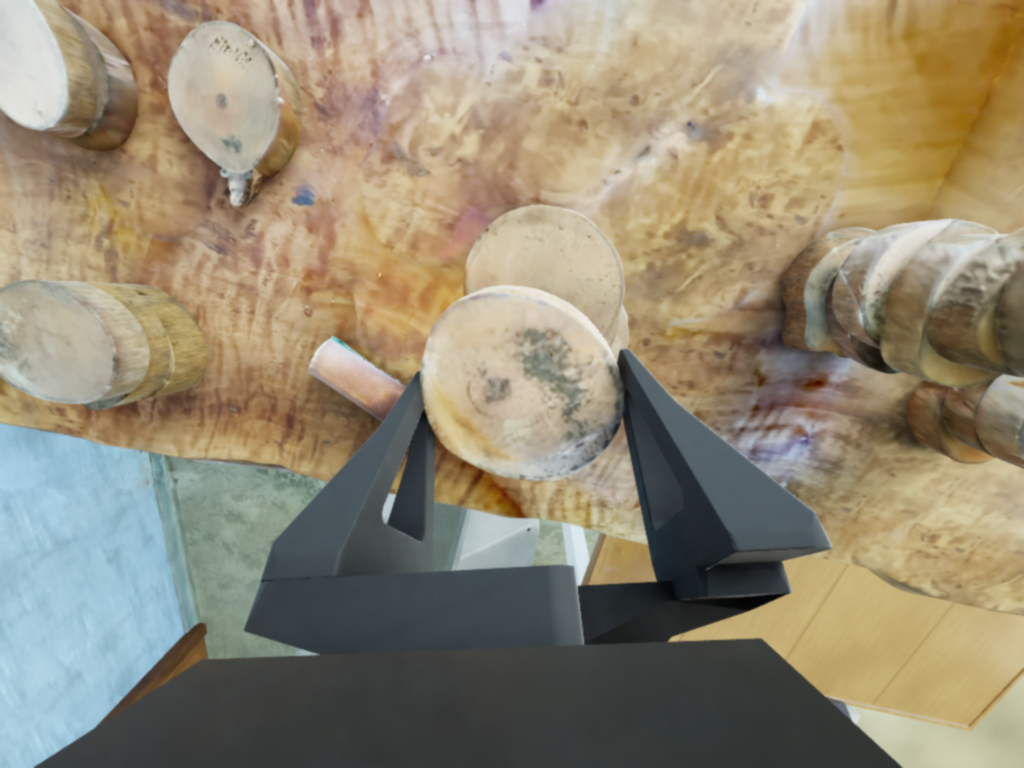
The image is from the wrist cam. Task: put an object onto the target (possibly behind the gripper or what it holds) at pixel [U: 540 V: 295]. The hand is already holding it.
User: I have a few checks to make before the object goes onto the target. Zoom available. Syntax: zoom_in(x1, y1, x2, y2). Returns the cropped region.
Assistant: zoom_in(290, 110, 730, 550)
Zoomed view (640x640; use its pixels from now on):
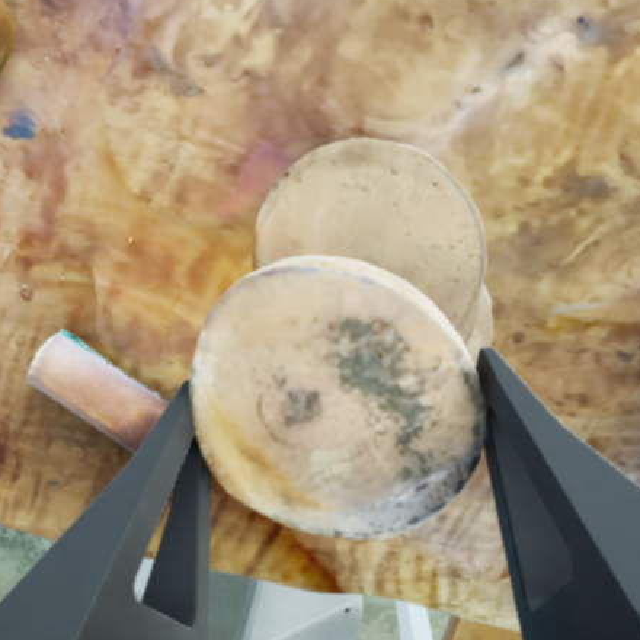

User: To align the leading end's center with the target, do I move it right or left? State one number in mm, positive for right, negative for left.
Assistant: 6

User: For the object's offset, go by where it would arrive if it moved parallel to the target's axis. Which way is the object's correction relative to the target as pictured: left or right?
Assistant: Right

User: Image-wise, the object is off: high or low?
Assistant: Low

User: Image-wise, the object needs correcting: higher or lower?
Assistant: Higher

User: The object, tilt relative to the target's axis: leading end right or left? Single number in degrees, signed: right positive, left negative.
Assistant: -1

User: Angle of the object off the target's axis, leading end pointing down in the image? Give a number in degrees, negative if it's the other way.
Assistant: -3
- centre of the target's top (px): (365, 269)
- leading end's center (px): (344, 384)
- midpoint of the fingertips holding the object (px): (335, 377)
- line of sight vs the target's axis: 4°
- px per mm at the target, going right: 3.3
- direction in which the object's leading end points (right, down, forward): [0.03, -0.35, 0.94]
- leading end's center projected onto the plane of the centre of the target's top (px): (344, 368)
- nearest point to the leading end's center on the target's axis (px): (367, 273)
